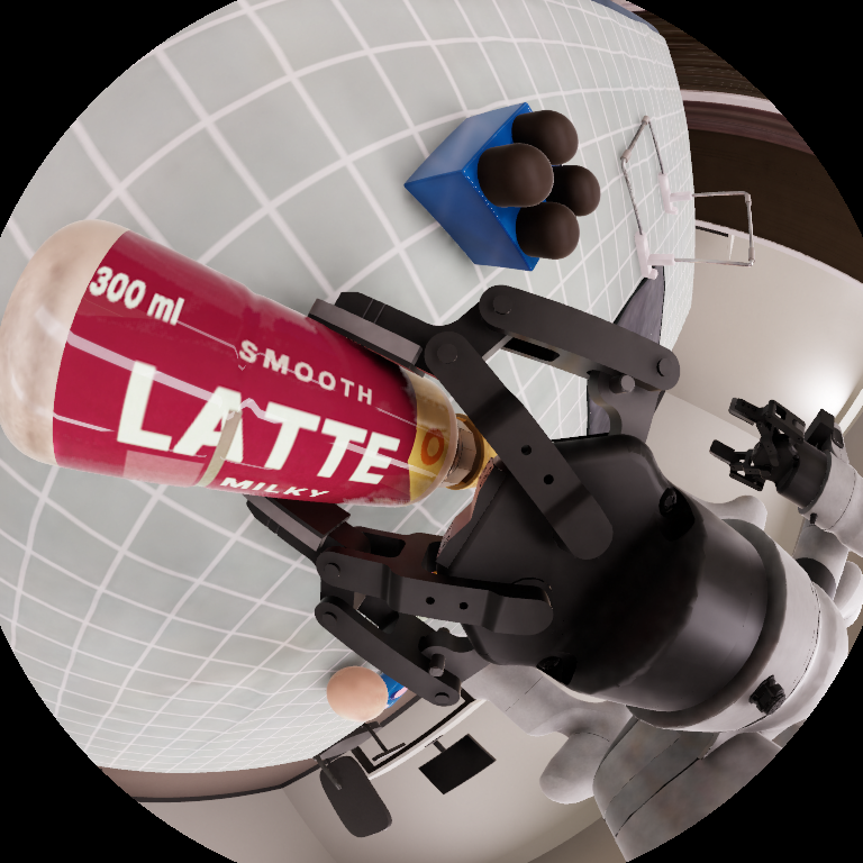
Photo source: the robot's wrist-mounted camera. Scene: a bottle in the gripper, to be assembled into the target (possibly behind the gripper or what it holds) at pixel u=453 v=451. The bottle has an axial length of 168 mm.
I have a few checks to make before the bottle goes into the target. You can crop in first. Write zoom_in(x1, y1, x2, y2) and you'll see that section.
zoom_in(140, 220, 530, 610)
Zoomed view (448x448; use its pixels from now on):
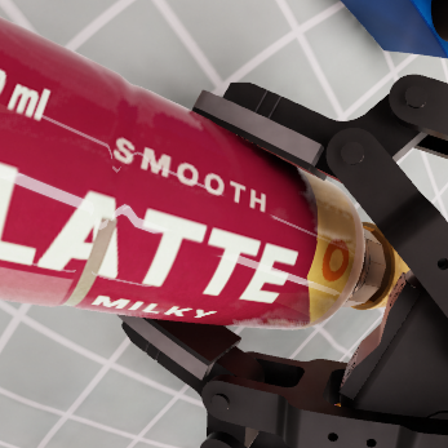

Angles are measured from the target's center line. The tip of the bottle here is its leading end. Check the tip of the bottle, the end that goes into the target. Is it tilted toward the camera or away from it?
Away from it

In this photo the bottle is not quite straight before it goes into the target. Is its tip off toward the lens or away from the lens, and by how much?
Away from the lens, 11°

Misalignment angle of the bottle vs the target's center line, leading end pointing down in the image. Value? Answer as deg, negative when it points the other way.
8

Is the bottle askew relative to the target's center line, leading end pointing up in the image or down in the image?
down

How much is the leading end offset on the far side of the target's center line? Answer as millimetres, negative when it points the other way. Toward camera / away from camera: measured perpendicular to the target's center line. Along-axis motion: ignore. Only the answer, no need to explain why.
-3.1

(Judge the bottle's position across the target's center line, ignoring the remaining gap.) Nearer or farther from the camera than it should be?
nearer

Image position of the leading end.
[349, 266]

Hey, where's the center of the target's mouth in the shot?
[359, 265]

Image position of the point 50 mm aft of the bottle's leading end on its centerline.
[269, 244]

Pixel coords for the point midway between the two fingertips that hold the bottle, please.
[172, 208]

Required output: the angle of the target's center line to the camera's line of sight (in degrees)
42 deg

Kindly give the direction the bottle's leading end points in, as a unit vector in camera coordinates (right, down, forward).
[0.56, 0.20, 0.80]

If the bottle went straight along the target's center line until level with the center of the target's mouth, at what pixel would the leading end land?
[364, 266]

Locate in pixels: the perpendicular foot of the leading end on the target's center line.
[344, 265]

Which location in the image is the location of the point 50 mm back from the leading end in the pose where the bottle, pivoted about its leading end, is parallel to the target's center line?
[251, 264]
